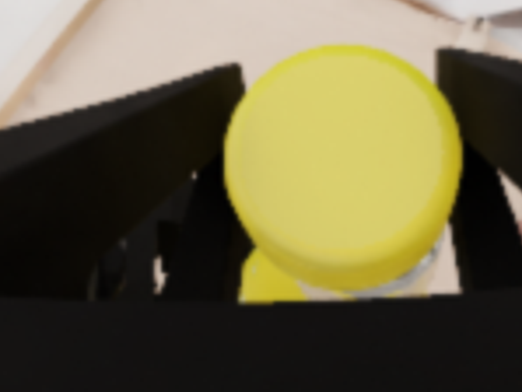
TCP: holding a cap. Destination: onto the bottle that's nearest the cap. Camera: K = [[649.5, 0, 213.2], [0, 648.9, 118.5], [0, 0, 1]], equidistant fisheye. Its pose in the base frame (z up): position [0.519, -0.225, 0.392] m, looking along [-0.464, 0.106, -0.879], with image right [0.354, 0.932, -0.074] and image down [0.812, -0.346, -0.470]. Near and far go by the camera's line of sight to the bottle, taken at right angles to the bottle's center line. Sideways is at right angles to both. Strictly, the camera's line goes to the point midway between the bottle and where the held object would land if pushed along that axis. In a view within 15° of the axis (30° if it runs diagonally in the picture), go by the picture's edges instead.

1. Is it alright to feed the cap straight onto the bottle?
No. Swing the cap's rear end 5.1° right and 9.9° away from the camera, pivoting on its lower end. Shift the cap 6.8 mm right and 7.9 mm away from the camera. Then push it straight on.
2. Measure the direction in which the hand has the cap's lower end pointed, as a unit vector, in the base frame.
[-0.05, 0.19, -0.98]
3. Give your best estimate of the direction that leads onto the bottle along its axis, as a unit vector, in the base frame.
[0.00, 0.00, -1.00]
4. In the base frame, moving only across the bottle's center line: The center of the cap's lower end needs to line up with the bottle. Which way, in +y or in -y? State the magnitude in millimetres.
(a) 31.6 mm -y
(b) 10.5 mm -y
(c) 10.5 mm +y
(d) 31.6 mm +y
c
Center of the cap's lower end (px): x=346, y=185
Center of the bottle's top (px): x=378, y=217
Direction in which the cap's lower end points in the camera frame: [0.23, 0.35, 0.91]
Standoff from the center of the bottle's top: 27.3 mm
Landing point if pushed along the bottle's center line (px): x=329, y=241
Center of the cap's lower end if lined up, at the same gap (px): x=406, y=156
